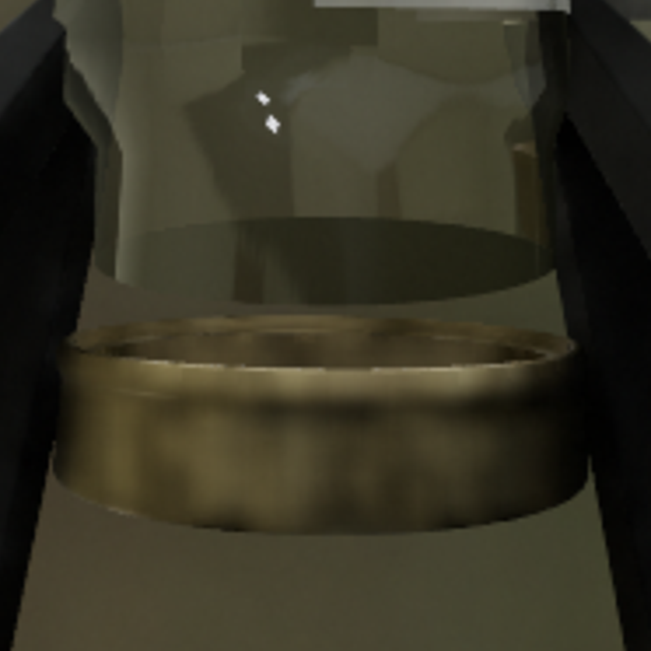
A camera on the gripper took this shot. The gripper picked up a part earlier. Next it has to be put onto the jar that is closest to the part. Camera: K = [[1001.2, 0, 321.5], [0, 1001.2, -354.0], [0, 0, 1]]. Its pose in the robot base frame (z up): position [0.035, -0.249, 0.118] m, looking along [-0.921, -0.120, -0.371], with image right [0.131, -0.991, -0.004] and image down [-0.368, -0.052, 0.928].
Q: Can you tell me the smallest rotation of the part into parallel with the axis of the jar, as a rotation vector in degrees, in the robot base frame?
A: [1, -8, 0]

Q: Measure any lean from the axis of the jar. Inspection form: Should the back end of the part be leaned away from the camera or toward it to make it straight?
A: The back end should be leaned 8.0° away from the camera.

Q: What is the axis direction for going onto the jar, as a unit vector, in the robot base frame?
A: [0.00, 0.00, -1.00]

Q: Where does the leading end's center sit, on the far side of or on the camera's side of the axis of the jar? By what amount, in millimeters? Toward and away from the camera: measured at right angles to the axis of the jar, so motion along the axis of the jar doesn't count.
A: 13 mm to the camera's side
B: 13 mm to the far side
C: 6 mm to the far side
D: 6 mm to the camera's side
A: C

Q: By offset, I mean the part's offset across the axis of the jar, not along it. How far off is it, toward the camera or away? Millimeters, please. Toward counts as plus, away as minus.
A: -6 mm

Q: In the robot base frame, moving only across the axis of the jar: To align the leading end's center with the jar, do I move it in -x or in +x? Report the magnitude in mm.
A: +x, 6 mm

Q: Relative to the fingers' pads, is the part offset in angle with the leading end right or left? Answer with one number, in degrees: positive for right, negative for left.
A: -0.1

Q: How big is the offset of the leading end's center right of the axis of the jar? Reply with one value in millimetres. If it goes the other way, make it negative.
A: 0

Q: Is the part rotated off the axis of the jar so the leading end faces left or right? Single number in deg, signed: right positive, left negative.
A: 0.3

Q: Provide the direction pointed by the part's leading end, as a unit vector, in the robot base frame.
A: [-0.14, -0.02, -0.99]

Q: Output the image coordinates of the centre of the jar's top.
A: x=325, y=253

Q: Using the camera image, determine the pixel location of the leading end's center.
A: x=321, y=336

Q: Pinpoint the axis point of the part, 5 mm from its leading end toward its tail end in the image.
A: x=321, y=403

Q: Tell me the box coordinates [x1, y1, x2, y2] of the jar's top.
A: [92, 217, 557, 307]

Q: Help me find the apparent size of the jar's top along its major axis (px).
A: 465 px

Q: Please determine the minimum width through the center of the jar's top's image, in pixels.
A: 91 px

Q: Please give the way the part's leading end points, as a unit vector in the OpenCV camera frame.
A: [0.01, -0.87, 0.50]

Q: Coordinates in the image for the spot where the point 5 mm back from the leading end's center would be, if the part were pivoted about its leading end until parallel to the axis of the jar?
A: x=321, y=401

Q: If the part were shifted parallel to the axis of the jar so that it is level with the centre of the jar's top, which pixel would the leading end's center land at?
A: x=321, y=240

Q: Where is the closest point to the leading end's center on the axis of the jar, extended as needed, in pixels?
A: x=324, y=355

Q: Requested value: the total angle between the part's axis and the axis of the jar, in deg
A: 8.0°
